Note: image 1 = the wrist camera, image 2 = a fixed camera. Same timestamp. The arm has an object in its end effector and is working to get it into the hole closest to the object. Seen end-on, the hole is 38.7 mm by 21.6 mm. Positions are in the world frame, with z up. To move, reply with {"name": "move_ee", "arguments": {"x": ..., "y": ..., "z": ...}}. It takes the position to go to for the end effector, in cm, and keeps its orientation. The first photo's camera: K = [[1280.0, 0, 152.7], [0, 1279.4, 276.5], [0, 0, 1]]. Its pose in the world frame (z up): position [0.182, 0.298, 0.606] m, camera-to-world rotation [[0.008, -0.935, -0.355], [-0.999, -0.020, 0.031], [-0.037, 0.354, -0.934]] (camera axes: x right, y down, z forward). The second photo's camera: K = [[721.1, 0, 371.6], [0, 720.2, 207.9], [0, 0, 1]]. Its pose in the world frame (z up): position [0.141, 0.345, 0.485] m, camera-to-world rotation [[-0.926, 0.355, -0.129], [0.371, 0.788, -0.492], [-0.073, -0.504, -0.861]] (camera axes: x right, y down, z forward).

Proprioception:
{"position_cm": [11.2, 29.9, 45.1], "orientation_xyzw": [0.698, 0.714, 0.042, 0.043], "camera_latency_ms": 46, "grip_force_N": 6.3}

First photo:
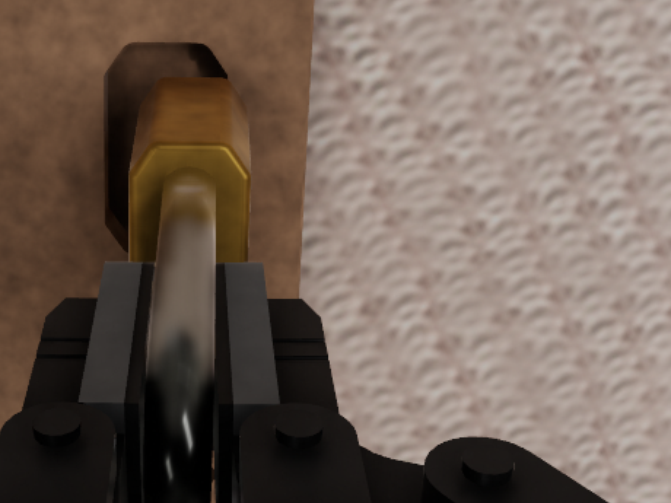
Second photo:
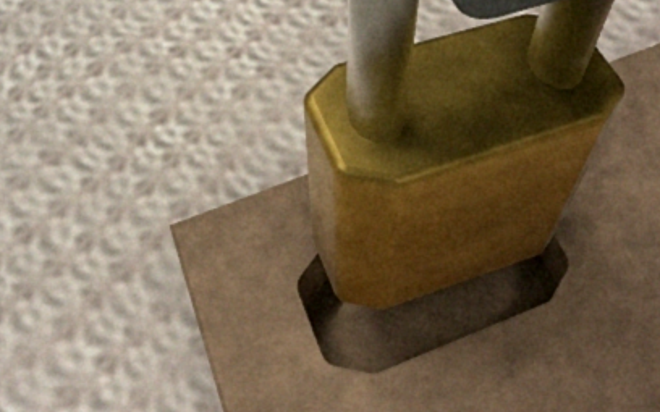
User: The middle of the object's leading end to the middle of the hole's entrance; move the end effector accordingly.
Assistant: {"name": "move_ee", "arguments": {"x": 11.5, "y": 30.4, "z": 44.8}}
